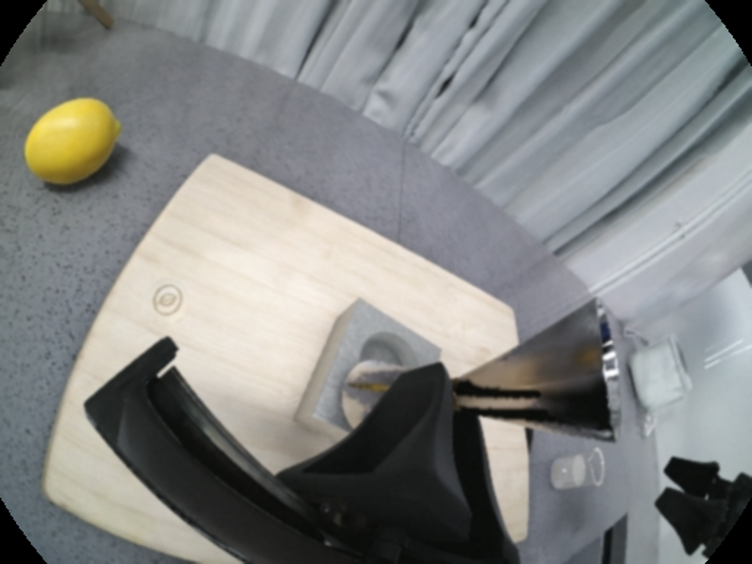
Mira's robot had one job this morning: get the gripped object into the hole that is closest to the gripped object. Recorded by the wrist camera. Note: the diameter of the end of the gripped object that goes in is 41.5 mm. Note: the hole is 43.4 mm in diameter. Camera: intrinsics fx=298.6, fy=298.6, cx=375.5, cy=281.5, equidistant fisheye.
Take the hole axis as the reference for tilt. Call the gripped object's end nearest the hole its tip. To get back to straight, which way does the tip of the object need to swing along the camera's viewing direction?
Away from the camera

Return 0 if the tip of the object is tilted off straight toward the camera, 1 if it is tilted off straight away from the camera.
0

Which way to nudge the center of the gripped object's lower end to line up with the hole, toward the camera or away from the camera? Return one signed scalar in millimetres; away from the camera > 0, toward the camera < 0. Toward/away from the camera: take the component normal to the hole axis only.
24

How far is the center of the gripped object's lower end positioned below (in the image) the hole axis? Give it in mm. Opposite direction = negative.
14

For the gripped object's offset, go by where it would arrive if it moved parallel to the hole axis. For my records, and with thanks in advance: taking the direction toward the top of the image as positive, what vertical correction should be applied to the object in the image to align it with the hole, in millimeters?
+14 mm

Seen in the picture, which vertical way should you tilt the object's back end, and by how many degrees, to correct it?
Up, 11.0°

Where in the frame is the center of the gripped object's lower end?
(374, 398)

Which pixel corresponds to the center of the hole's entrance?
(391, 365)

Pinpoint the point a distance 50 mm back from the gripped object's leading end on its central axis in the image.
(454, 394)

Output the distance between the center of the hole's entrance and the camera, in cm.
17.9 cm

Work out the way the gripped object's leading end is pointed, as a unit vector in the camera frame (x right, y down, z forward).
[-0.65, 0.30, 0.70]

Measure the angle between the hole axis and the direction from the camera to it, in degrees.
38.4°

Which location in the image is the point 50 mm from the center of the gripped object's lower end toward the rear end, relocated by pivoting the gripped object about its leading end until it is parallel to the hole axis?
(440, 376)

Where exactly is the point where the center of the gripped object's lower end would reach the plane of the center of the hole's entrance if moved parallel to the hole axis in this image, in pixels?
(368, 400)
